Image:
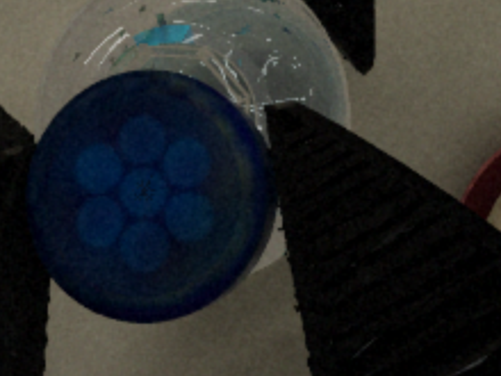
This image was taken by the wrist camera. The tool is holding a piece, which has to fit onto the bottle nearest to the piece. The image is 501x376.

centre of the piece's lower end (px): (164, 193)
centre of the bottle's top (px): (165, 124)
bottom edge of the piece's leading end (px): (161, 315)
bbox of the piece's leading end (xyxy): [53, 79, 277, 314]
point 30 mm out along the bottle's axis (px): (132, 131)
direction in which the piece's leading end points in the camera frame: [0.09, 0.27, 0.96]
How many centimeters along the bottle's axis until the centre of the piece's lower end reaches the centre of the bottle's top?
Can't tell exactly from nearly end-on: roughly 1.10 to 2.80 cm. A look from the side would help.
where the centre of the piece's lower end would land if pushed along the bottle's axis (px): (177, 184)
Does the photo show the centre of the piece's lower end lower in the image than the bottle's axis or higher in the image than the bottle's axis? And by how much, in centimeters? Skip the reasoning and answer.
lower, 0.89 cm
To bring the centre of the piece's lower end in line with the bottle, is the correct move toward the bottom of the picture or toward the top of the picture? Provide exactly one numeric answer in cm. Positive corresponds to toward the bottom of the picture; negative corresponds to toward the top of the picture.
-0.89
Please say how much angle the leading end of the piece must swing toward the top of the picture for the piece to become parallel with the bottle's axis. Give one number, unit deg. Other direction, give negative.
6
